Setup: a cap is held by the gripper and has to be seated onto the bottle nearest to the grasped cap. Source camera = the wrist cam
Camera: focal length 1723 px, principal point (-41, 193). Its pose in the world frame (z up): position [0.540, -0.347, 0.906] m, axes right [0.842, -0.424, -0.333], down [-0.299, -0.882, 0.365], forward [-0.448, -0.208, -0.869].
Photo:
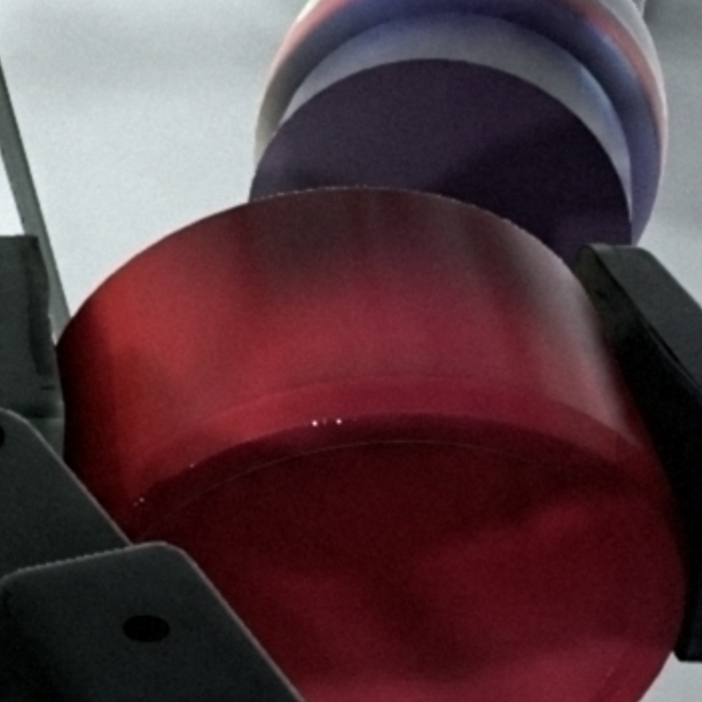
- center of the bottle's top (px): (431, 236)
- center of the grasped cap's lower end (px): (316, 409)
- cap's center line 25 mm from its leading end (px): (357, 620)
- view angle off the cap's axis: 43°
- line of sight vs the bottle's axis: 23°
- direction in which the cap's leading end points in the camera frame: [0.03, -0.58, 0.82]
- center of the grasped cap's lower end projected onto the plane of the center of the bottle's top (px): (372, 236)
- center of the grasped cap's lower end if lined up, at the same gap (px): (387, 412)
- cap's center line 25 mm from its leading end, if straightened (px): (268, 558)
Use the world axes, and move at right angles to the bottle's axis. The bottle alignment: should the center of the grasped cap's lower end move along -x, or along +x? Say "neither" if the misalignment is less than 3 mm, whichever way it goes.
+x
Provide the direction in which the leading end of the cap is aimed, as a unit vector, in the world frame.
[-0.16, 0.32, -0.93]
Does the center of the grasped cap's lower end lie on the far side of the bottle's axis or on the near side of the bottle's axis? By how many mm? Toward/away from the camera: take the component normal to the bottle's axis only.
far side, 1.9 mm
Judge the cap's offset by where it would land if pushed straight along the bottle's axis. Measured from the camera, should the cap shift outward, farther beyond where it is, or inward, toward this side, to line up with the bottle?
Inward
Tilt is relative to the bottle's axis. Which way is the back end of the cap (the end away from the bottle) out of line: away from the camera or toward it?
Away from the camera
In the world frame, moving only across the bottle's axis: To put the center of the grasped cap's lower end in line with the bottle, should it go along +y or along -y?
-y
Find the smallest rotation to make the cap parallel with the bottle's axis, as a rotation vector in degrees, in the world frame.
[-19, -10, 0]
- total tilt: 21°
